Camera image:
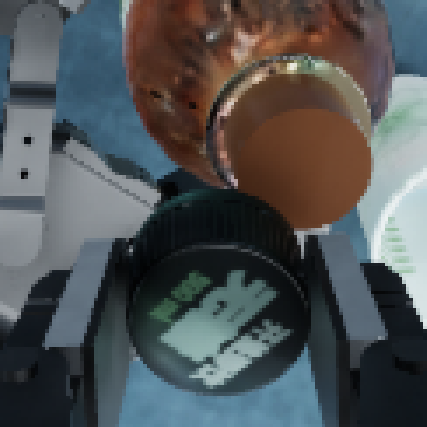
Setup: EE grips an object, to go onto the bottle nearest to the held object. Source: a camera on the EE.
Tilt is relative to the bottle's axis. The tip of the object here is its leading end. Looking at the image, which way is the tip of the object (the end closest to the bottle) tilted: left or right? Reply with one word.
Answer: right
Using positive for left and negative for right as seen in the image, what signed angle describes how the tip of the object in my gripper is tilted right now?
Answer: -5°
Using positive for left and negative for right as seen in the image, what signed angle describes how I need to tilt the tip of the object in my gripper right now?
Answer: 5°
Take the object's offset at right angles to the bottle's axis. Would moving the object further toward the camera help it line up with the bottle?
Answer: Yes
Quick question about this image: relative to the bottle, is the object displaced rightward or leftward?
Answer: It's displaced leftward.
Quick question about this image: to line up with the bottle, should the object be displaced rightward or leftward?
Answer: It should be displaced rightward.
